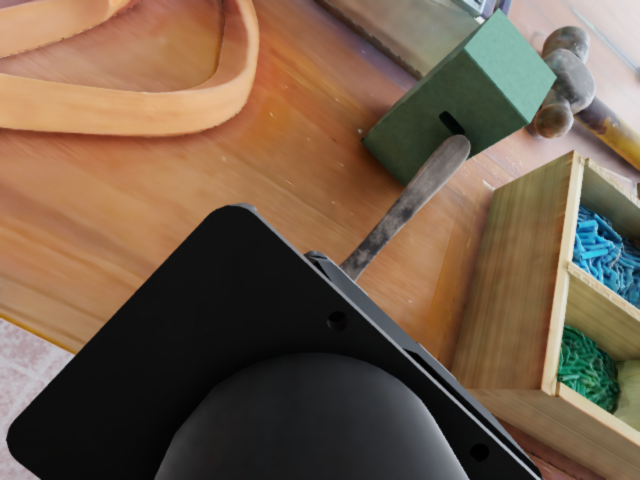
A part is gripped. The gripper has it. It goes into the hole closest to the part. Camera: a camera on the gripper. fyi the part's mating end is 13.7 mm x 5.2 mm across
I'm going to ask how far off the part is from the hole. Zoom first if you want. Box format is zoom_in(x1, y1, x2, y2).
zoom_in(370, 90, 500, 220)
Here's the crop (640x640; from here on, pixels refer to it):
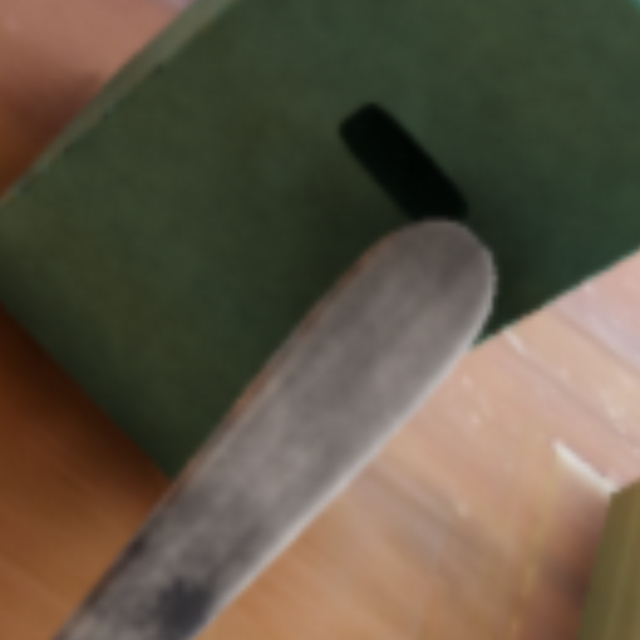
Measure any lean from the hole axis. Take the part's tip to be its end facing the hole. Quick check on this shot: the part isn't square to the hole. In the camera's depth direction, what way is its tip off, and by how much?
Toward the camera, 19°
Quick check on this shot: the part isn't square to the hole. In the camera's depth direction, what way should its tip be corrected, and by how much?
Away from the camera, 19°
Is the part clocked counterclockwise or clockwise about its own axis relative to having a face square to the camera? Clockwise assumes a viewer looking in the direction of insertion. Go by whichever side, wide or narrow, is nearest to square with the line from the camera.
Clockwise
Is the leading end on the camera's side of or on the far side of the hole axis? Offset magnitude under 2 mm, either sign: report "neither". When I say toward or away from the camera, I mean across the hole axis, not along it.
neither
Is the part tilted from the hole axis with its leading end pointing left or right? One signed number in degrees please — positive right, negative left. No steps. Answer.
+5
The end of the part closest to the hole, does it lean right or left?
It leans right.
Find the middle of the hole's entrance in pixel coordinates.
(403, 169)
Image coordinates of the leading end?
(467, 242)
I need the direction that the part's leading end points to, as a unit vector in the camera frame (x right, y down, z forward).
[0.66, -0.73, 0.18]
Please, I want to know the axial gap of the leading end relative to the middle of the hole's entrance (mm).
3.2
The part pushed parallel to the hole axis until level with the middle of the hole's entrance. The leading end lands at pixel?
(479, 224)
